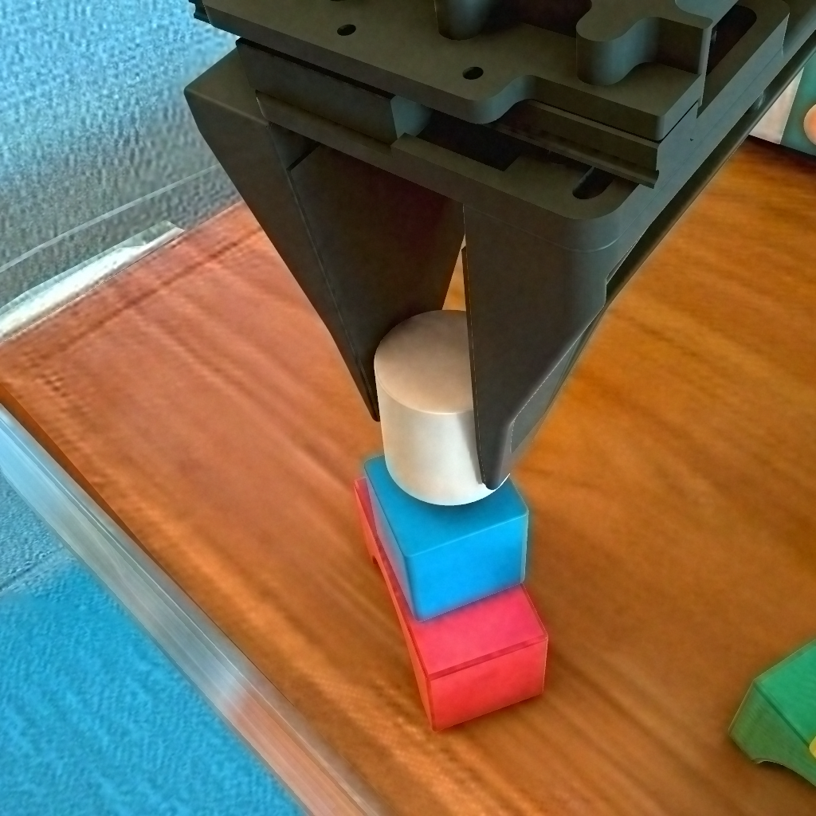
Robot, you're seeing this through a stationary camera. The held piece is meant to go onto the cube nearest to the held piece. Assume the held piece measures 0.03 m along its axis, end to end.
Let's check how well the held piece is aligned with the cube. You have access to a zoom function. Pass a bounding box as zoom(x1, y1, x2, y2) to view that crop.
zoom(310, 290, 650, 630)
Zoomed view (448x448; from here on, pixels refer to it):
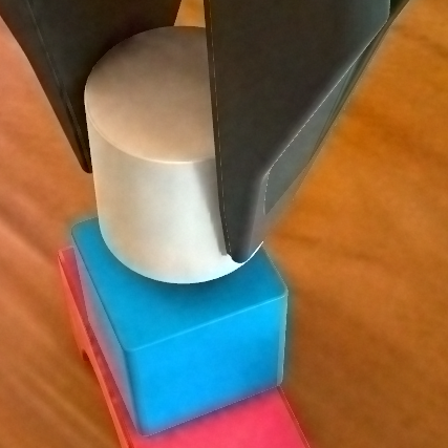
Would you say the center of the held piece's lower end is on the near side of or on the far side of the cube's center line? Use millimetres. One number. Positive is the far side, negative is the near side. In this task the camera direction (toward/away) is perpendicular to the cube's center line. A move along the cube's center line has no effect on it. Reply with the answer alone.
2.6
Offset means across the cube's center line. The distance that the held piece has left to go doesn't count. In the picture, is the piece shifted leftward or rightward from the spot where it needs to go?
It's shifted rightward.
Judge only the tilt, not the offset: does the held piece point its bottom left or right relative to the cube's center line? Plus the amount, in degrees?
1° left
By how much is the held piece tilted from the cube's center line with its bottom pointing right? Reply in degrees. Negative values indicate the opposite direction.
-1
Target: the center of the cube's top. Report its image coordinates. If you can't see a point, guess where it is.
(175, 258)
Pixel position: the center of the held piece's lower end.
(184, 214)
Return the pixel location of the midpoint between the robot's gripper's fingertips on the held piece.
(177, 186)
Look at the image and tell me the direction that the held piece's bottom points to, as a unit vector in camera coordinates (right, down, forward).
[0.06, 0.66, 0.75]
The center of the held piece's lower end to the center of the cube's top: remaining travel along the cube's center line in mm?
8.5 mm
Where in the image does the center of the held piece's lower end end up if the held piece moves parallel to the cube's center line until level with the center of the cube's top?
(185, 245)
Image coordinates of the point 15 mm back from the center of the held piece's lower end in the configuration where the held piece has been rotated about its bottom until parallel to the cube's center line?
(180, 155)
